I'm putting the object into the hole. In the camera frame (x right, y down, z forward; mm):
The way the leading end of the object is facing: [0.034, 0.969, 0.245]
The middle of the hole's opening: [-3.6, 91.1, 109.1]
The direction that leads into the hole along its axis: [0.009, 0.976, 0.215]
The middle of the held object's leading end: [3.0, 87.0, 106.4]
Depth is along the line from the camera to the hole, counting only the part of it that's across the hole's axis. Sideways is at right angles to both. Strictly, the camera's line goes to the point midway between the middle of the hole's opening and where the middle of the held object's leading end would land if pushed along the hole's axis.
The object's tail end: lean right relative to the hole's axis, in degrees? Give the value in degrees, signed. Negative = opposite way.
-1.5

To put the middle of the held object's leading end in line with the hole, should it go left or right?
left

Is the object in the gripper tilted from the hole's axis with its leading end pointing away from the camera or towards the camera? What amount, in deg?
away, 1.7°

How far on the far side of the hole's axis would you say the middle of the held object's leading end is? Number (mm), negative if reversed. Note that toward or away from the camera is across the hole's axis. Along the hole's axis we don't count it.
-1.8
